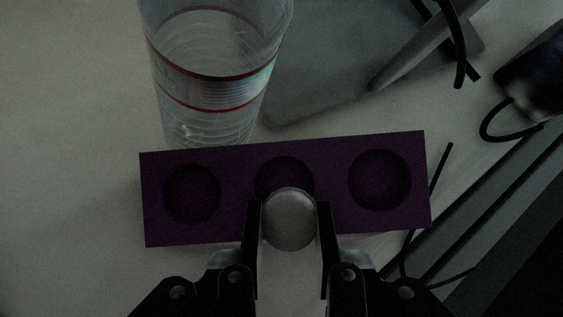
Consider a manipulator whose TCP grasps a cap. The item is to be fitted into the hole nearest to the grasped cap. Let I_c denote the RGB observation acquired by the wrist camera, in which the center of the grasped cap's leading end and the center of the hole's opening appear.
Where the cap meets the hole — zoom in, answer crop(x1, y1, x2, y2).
crop(230, 100, 400, 270)
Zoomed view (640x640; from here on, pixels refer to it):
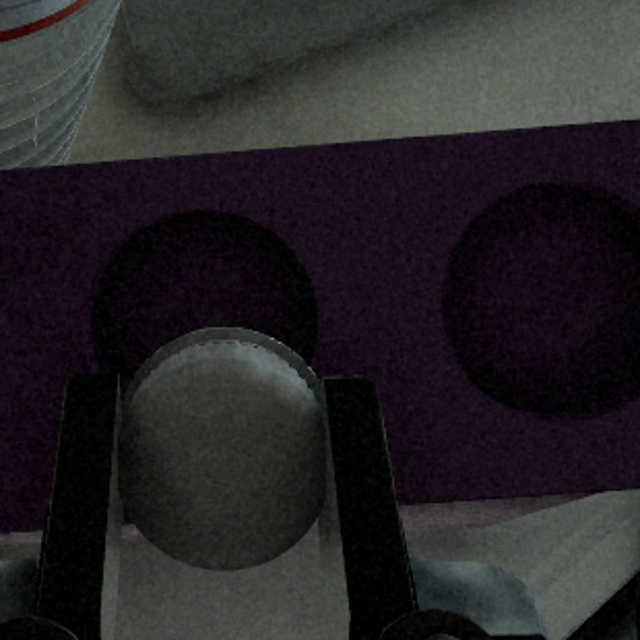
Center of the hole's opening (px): (202, 328)
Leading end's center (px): (225, 432)
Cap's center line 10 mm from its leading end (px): (223, 453)
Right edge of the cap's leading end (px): (333, 433)
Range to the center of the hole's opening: 19.3 cm
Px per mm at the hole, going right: 7.2
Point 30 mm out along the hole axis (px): (193, 343)
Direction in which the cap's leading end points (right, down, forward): [0.04, -0.10, 0.99]
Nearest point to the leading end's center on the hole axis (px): (198, 335)
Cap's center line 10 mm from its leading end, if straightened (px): (223, 443)
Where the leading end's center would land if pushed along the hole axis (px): (227, 417)
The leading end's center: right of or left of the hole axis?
Right
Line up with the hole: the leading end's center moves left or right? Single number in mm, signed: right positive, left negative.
-3.5
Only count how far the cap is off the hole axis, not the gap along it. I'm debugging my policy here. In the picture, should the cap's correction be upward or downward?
Upward
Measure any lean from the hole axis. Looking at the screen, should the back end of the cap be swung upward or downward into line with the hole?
upward
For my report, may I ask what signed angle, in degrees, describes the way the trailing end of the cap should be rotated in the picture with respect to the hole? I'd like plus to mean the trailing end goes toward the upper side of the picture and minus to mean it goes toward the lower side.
+6°
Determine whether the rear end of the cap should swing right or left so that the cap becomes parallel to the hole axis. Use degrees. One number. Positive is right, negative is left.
0
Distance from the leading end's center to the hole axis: 12.8 mm
